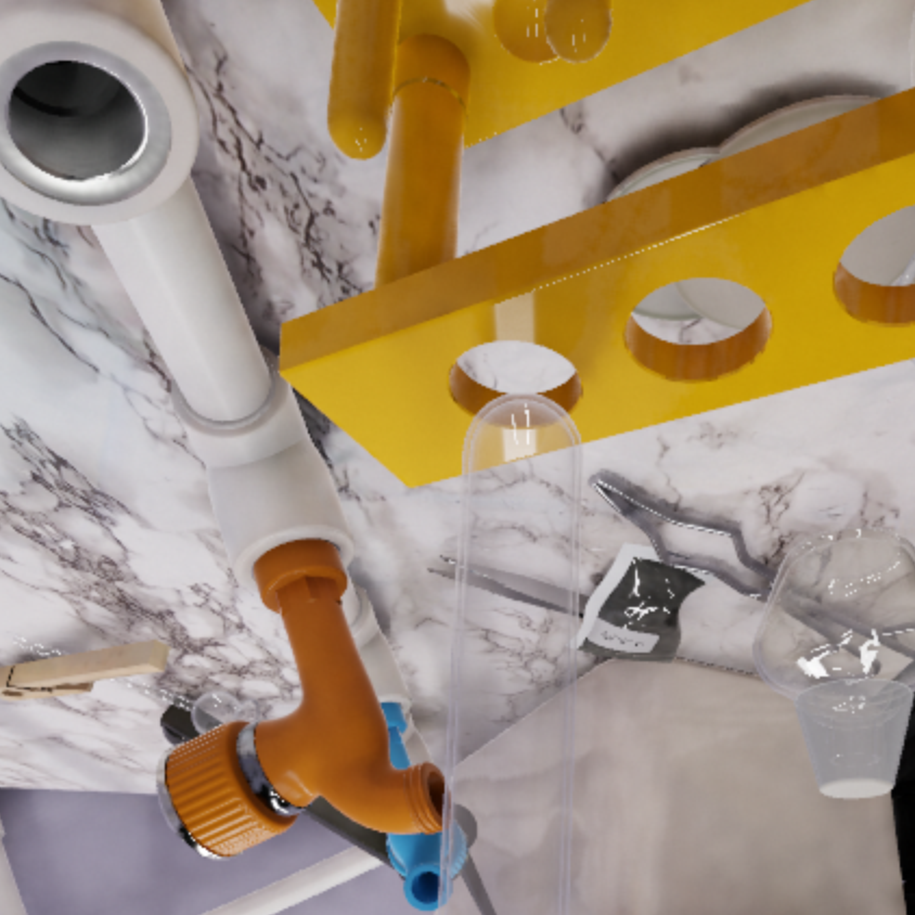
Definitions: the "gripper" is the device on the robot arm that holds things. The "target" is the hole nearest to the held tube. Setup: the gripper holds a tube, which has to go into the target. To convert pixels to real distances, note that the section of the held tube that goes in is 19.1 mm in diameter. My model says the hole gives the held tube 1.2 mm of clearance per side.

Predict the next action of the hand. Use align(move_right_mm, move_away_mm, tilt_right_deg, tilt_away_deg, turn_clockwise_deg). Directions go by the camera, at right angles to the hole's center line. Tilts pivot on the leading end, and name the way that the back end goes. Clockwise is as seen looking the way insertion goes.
align(-1.8, 2.9, 0, -4, 0)
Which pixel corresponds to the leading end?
[525, 402]
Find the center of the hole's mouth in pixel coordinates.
[515, 388]
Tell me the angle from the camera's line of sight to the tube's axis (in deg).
58.2°
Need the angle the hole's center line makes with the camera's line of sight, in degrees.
53.6°
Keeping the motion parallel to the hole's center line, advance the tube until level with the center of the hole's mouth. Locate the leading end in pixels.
[526, 377]
